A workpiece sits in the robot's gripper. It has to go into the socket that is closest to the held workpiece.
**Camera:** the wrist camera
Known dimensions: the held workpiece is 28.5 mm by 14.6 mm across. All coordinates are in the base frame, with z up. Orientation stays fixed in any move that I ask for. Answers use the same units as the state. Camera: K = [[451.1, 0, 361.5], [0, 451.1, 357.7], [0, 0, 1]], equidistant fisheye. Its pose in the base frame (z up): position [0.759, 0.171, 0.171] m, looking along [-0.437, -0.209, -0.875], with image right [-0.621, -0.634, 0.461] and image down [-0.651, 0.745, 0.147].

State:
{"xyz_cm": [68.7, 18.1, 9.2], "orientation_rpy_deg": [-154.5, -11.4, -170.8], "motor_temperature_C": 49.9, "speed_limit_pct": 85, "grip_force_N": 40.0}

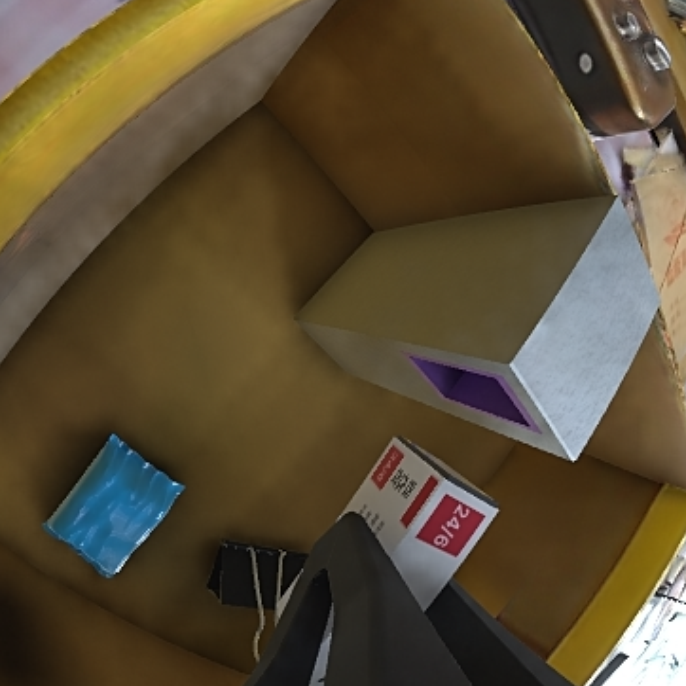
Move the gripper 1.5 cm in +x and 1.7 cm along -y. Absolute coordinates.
[70.2, 16.4, 9.2]
